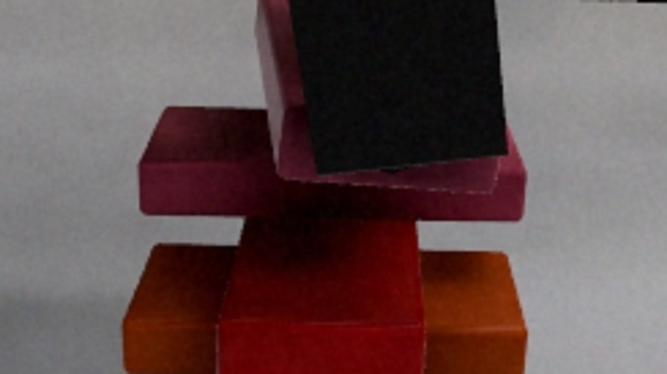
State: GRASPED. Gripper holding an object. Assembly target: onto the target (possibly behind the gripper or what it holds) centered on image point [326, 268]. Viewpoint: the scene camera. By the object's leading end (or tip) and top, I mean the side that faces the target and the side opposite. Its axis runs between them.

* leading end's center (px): [356, 104]
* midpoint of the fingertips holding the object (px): [406, 58]
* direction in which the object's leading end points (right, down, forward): [-0.15, 0.93, 0.34]
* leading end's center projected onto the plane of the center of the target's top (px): [352, 234]

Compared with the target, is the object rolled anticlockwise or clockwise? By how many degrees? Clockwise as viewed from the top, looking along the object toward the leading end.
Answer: 9° anticlockwise

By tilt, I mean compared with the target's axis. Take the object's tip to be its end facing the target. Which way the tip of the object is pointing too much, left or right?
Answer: It points too much to the left.

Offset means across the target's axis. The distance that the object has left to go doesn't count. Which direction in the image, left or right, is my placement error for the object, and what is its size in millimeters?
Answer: Right, 2.6 mm

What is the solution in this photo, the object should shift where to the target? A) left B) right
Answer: A

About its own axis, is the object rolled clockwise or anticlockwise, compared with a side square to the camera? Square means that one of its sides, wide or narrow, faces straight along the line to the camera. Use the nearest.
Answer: anticlockwise

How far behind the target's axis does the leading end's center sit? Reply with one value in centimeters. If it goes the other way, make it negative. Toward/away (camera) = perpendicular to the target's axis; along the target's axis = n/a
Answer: 0.82

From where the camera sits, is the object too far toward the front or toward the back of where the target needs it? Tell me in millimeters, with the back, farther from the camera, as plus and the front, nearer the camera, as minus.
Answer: +8.2 mm
